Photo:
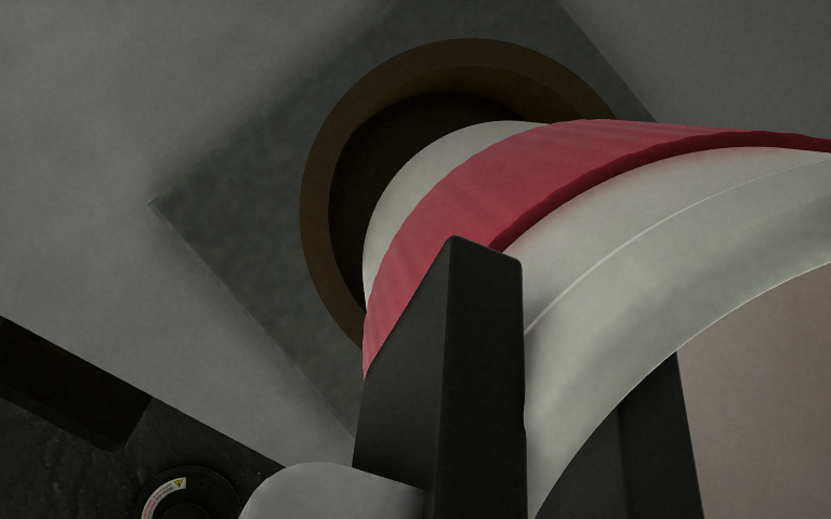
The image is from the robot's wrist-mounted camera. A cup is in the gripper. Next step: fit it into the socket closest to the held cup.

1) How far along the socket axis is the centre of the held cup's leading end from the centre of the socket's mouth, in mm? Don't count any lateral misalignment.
Can't tell exactly from nearly end-on: about 1 to 27 mm. A side view would help.
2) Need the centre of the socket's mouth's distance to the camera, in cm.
25.3 cm
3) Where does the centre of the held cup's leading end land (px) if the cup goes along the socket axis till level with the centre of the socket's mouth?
[488, 263]
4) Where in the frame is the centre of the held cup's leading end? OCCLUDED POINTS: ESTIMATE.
[503, 262]
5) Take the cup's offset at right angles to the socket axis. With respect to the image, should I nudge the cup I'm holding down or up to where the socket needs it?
up
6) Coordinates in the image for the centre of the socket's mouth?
[477, 214]
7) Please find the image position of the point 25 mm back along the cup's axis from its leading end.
[529, 288]
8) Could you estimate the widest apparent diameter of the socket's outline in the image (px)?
299
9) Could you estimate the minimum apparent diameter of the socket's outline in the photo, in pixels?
289
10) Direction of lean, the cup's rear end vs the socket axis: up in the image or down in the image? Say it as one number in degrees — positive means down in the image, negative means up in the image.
14
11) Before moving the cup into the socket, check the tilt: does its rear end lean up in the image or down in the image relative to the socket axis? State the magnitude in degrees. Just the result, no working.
14 degrees down
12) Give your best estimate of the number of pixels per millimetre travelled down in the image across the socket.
4.0
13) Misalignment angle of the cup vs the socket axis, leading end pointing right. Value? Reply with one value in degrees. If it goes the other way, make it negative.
1
